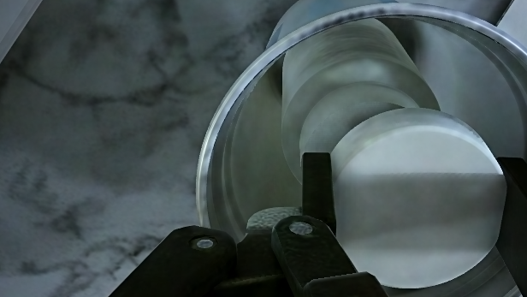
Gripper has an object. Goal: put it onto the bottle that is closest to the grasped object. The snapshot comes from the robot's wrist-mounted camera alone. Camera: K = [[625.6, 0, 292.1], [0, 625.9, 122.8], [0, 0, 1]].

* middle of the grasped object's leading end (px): (407, 188)
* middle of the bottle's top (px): (370, 167)
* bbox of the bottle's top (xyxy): [300, 101, 442, 228]
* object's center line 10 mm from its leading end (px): (414, 206)
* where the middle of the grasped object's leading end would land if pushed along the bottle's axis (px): (399, 167)
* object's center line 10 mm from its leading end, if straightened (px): (414, 207)
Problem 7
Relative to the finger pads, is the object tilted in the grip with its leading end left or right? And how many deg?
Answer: 1 degree left
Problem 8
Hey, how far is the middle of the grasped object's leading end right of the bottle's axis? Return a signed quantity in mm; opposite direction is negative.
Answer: 7.7
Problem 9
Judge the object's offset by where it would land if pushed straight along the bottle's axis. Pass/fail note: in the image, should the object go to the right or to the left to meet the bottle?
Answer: To the left
